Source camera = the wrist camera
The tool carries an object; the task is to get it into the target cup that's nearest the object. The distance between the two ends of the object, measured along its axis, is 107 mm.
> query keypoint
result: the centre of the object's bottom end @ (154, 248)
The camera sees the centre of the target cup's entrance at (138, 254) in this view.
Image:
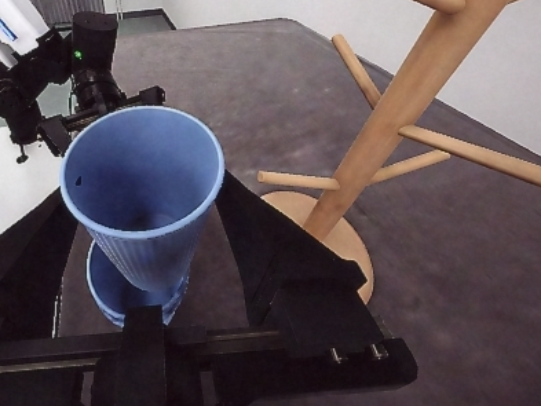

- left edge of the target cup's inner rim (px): (89, 265)
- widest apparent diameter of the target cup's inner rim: 108 px
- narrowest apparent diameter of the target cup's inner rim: 95 px
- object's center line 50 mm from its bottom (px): (150, 213)
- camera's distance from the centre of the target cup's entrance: 24.2 cm

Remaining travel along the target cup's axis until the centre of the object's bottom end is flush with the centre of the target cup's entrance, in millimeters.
Hard to tell at this size: probably 5 to 30 mm. A closer look would settle it.
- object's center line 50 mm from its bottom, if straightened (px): (151, 214)
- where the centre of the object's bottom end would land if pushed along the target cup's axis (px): (155, 256)
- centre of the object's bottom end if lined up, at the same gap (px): (137, 246)

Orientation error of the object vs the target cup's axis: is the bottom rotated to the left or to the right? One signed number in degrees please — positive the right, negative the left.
0.9

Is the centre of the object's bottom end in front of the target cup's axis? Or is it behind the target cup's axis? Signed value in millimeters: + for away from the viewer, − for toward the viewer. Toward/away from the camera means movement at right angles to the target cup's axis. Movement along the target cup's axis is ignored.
-4.2

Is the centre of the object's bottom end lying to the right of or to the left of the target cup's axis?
right

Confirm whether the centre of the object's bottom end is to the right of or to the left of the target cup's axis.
right
